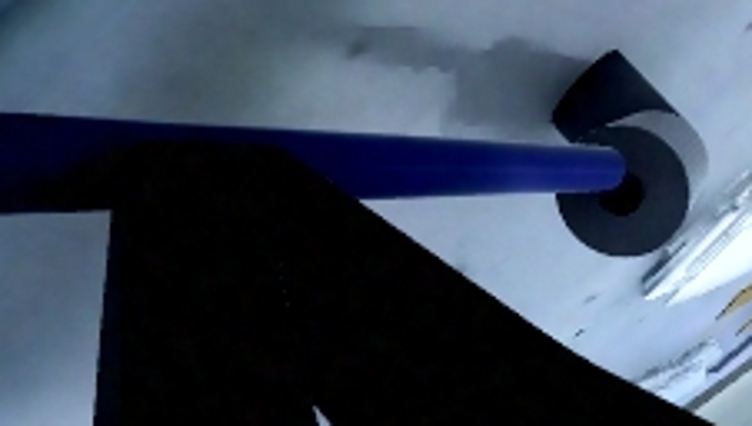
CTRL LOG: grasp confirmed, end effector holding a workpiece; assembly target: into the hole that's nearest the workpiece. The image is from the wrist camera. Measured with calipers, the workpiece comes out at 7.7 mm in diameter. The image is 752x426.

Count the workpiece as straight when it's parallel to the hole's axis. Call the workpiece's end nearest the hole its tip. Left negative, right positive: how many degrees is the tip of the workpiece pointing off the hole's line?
17.3°
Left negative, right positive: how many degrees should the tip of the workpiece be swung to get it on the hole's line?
-17.3°
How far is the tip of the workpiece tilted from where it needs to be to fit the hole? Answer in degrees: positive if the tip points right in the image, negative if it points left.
+17.3°
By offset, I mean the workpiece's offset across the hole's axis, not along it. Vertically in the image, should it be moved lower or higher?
Lower
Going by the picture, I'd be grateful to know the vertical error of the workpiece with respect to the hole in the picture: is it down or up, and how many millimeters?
Up, 5.1 mm
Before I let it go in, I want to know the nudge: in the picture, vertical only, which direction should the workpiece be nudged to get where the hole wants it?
Down
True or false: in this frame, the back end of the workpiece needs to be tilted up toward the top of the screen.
False
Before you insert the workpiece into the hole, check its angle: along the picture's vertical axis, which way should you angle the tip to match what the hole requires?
Up
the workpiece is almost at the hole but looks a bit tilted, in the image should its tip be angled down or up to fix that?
its tip should be angled up.
